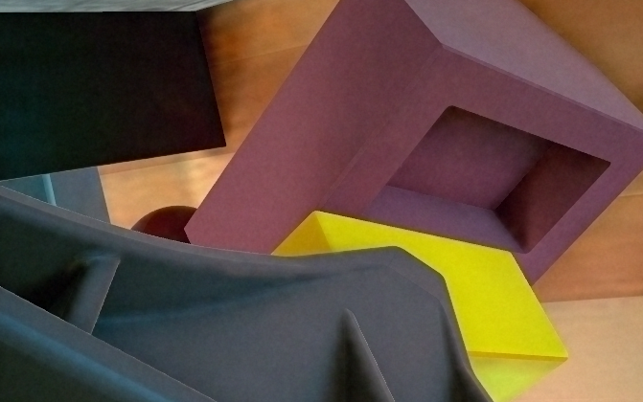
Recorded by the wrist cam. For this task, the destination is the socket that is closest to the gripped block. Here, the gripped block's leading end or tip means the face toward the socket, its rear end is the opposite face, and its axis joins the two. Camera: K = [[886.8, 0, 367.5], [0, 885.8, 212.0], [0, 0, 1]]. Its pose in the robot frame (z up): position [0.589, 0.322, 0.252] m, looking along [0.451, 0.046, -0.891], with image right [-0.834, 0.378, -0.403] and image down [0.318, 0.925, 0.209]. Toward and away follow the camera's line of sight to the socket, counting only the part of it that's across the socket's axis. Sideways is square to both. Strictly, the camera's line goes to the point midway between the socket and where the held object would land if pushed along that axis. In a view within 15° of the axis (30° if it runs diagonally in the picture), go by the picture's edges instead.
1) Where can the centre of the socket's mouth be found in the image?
(493, 190)
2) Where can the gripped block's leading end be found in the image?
(377, 273)
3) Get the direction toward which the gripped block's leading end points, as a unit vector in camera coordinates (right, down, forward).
[-0.37, -0.77, 0.51]
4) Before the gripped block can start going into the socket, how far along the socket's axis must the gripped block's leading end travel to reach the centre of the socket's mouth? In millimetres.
14.0 mm
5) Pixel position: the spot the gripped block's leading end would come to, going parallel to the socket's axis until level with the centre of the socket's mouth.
(348, 225)
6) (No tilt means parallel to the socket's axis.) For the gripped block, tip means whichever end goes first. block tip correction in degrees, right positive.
-6
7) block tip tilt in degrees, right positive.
6
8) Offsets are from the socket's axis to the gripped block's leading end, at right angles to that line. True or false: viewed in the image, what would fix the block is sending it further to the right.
True
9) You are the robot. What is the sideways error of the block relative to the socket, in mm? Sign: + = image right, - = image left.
-30.8 mm
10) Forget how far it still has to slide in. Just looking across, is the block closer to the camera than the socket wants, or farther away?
closer
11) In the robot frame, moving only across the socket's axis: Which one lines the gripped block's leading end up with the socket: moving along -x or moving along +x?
-x
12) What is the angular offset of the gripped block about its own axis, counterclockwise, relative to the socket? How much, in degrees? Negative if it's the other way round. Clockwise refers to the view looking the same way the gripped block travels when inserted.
-1
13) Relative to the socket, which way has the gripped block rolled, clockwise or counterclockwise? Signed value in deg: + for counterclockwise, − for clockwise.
-1
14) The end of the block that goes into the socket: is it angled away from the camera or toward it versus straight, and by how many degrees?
Toward the camera, 4°
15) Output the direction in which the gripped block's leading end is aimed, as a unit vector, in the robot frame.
[0.29, -0.83, -0.47]
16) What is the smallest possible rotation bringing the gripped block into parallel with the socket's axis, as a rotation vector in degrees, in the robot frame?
[2, -3, 6]
